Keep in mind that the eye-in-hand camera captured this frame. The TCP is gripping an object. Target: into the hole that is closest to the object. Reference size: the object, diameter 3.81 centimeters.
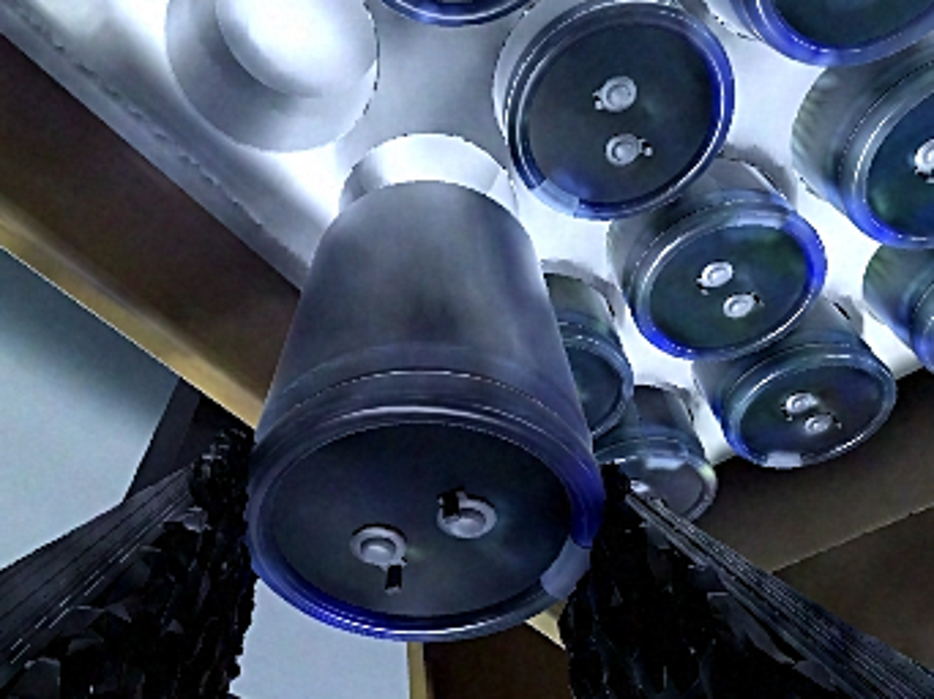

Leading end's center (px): (426,282)
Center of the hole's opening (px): (428,219)
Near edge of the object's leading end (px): (426,176)
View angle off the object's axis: 31°
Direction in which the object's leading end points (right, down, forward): [0.00, -0.51, 0.86]
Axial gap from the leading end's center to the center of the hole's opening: 0.0334 m
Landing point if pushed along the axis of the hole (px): (426,192)
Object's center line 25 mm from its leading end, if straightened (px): (426,388)
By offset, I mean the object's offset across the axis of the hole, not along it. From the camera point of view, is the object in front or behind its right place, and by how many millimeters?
In front, 6.7 mm
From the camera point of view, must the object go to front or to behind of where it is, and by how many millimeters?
To behind, 6.7 mm
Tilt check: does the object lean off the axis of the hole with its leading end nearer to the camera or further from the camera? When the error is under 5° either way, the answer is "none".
none
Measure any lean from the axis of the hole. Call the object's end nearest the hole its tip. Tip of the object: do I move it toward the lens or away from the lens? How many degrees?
Toward the lens, 4°
